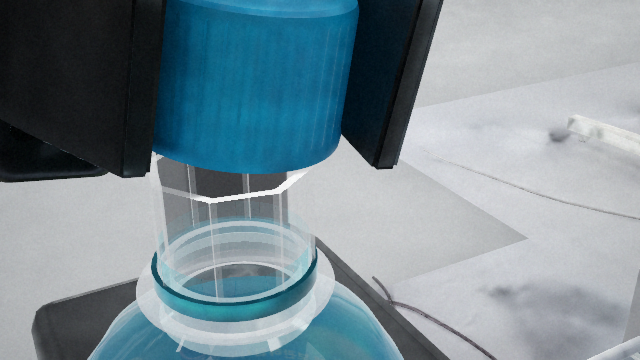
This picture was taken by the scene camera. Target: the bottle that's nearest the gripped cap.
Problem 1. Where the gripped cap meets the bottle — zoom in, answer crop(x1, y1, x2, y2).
crop(30, 0, 360, 330)
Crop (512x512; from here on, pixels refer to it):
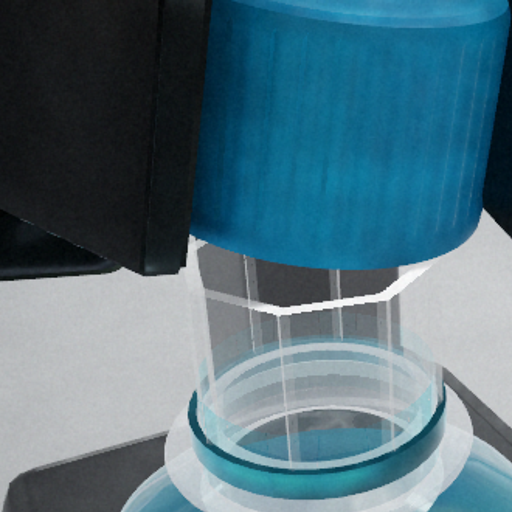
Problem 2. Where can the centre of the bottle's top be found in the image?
[309, 253]
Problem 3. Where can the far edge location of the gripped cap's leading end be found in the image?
[310, 129]
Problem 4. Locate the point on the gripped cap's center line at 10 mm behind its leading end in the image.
[326, 86]
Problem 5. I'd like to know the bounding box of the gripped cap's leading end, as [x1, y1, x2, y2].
[138, 126, 479, 270]
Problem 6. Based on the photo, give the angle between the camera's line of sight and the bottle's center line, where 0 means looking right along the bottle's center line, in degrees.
65.7
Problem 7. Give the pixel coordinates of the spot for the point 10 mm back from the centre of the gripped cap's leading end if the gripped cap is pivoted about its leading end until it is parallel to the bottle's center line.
[307, 84]
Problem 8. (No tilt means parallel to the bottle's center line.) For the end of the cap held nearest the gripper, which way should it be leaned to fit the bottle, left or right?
left
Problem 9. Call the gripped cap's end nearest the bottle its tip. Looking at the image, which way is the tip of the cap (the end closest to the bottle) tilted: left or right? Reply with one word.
left
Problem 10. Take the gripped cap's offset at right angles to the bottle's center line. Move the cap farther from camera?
Yes
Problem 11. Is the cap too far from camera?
No
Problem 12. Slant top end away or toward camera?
away
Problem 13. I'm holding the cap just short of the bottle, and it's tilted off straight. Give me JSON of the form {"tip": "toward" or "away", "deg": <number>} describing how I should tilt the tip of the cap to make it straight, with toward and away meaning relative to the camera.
{"tip": "toward", "deg": 2.7}
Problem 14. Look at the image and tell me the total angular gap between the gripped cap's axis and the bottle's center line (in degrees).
9.7
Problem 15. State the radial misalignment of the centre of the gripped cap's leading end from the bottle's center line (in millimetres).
3.1
